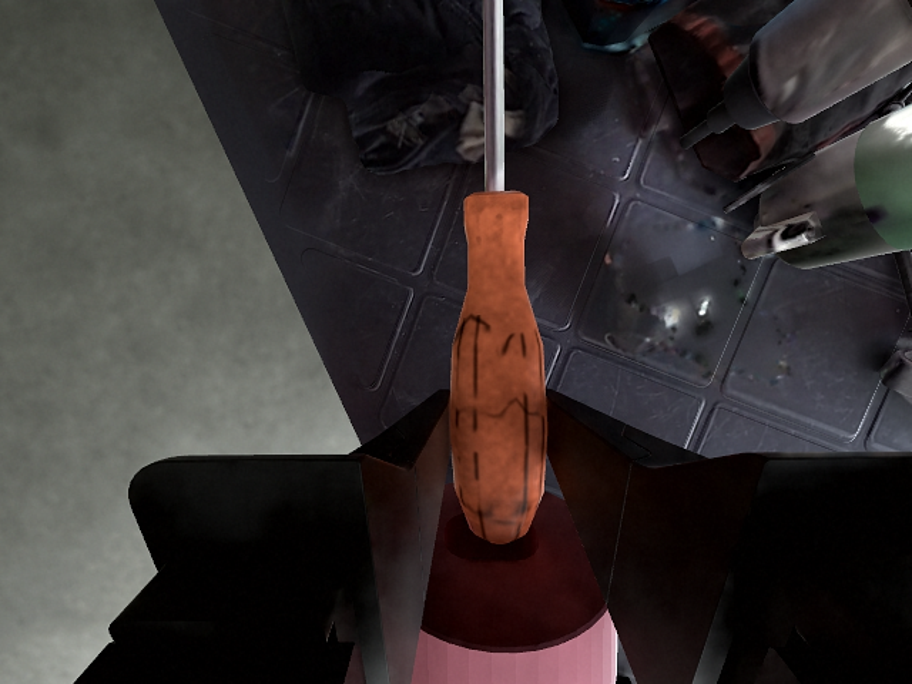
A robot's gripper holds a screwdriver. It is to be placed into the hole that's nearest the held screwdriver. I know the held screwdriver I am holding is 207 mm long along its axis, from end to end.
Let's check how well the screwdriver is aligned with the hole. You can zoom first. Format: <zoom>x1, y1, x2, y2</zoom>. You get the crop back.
<zoom>260, 200, 710, 650</zoom>
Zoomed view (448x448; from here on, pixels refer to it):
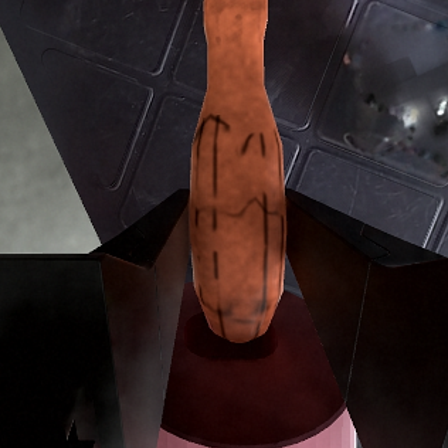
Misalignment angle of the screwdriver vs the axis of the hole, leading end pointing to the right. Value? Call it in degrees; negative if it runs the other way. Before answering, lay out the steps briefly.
Leading end at [237, 331]
50 mm back along its center line: [236, 189]
If it were straight, that would be at [237, 186]
The difference has a component of 0.7 px to the left
At about 3.06 px/mm, that's 0.7 / 3.06 = 0.2 mm
Its tail end leans asin(0.2 / 50) = 0° that way
=> 0
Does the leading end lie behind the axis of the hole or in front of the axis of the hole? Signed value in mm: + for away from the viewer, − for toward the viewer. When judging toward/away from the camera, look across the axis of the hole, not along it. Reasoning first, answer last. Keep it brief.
Leading end at [237, 331], hole at [229, 332]
Gap along the axis ≈ 1.0 mm
Pushed straight in, it lands at [237, 334]
Its miss has a component of 1.2 px toward the viewer
Scale that way ≈ 1.91 px/mm
Offset = 1.2 / 1.91 = 0.6 mm
=> -0.6
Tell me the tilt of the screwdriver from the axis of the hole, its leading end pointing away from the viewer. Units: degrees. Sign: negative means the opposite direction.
4
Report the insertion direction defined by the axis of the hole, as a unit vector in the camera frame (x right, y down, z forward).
[0.01, 1.00, 0.05]
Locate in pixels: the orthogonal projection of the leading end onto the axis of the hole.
[229, 329]
